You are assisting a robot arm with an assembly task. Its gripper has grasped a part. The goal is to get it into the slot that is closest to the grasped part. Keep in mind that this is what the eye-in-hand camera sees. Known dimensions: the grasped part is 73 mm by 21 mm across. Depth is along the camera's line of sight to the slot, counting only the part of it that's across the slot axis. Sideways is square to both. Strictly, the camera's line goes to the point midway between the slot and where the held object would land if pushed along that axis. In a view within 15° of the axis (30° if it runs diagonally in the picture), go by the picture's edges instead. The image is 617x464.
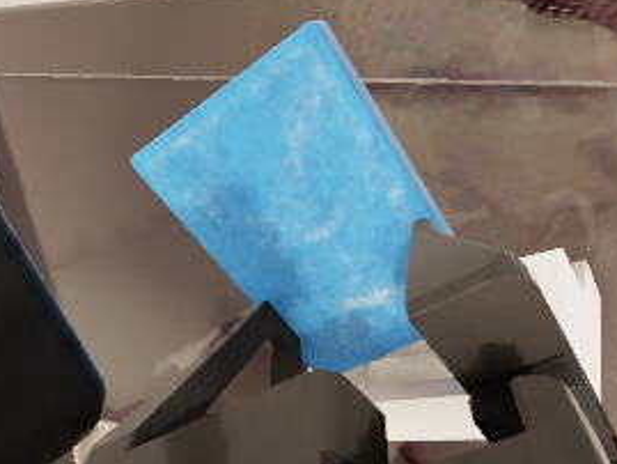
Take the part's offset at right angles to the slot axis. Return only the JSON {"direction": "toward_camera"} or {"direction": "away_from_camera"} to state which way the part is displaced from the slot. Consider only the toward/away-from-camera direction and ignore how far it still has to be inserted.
{"direction": "toward_camera"}
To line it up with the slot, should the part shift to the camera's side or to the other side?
the other side
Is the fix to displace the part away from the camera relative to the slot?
Yes
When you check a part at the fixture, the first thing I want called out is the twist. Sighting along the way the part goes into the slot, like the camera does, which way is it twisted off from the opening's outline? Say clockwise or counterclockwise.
counterclockwise
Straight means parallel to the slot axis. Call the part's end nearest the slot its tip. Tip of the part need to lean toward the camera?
No
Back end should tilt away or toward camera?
toward
